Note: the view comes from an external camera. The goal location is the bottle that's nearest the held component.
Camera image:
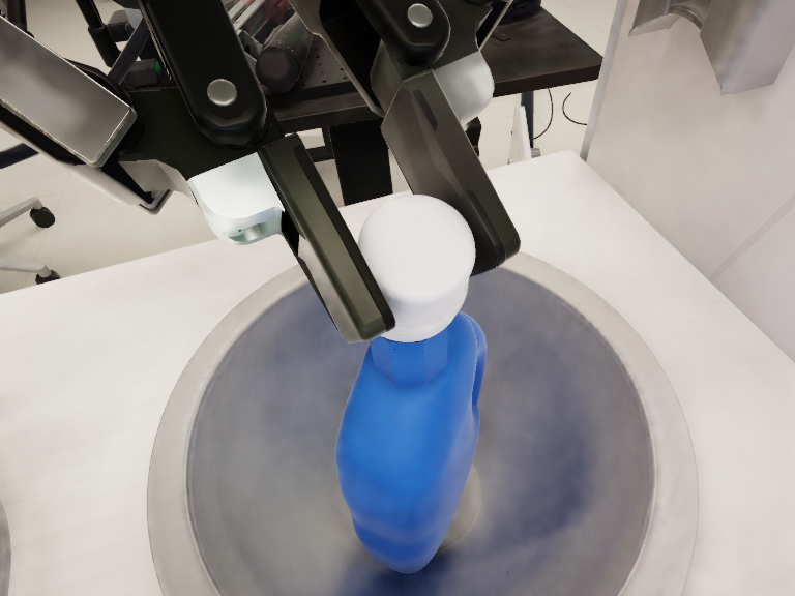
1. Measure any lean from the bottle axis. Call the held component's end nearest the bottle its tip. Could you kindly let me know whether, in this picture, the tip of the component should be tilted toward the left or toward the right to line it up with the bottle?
The tip should be tilted toward the right.
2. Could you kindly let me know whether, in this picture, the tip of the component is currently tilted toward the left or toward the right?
The tip is tilted toward the left.
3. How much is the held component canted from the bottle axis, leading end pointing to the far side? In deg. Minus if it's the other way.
+23
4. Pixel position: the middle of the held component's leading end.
x=405, y=287
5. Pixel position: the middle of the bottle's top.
x=407, y=308
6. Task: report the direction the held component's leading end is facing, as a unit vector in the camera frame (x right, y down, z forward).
[-0.08, 0.31, 0.95]
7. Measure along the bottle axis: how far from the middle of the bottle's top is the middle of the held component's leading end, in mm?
8 mm
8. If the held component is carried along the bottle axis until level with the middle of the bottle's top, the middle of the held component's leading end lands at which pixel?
x=407, y=308
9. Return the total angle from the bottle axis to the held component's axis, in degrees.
24
